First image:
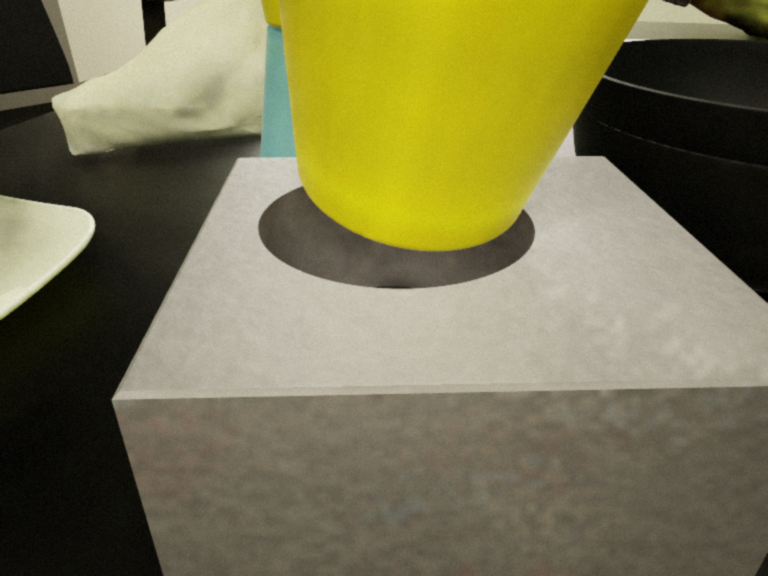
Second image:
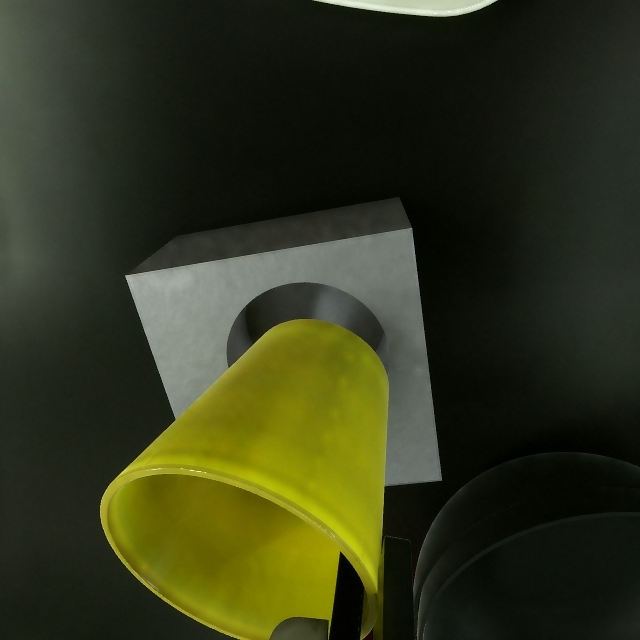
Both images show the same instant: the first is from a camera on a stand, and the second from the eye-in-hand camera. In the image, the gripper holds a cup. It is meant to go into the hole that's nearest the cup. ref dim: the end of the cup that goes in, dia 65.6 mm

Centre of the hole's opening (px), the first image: (396, 218)
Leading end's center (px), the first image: (410, 179)
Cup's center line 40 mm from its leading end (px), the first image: (447, 11)
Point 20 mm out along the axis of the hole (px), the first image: (397, 137)
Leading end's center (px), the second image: (320, 375)
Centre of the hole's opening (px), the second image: (307, 359)
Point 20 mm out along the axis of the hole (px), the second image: (302, 384)
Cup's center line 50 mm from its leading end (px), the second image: (275, 475)
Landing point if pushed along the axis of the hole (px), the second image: (321, 365)
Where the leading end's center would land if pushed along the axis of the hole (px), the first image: (409, 210)
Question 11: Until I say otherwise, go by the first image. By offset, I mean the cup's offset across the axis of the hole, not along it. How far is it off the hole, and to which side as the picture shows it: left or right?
3.3 mm to the right
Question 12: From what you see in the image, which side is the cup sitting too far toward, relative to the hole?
The right
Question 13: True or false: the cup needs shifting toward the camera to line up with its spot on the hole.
True
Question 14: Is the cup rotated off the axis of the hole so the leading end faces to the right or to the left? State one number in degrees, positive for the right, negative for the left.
-9
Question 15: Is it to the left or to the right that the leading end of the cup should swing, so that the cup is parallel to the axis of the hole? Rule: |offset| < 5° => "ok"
Right
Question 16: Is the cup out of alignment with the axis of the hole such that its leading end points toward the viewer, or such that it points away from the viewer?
Away
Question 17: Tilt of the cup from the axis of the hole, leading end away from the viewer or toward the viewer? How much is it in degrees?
Away, 14°
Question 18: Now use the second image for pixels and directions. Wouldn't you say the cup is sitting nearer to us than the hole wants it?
No
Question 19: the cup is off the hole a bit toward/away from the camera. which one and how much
away, 1.8 mm
